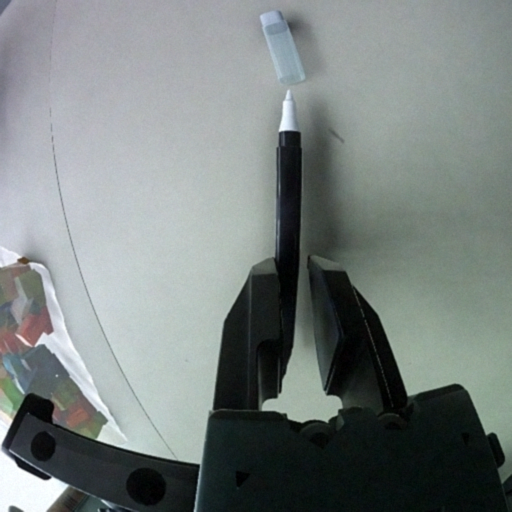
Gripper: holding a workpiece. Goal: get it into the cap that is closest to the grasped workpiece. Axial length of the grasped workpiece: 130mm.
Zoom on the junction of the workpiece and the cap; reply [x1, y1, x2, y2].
[230, 40, 360, 170]
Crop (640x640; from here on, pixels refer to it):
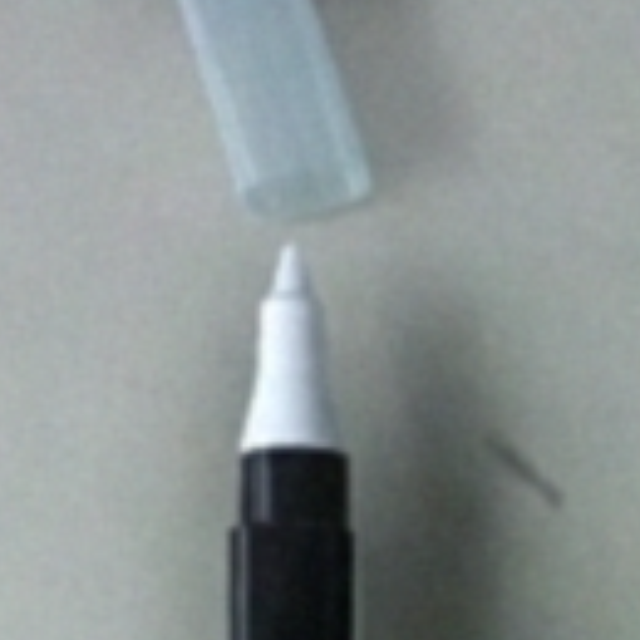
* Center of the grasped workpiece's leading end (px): [292, 243]
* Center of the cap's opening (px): [308, 192]
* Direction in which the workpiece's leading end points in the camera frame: [0.00, -0.96, -0.29]
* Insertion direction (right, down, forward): [-0.23, -0.94, -0.25]
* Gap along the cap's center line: 5.6 mm
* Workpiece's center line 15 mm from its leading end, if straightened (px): [341, 420]
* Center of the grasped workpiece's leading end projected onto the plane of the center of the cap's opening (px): [273, 180]

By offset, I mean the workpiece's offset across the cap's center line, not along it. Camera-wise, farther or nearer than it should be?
Nearer

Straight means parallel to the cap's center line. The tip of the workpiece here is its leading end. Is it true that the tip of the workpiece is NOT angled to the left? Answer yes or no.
yes
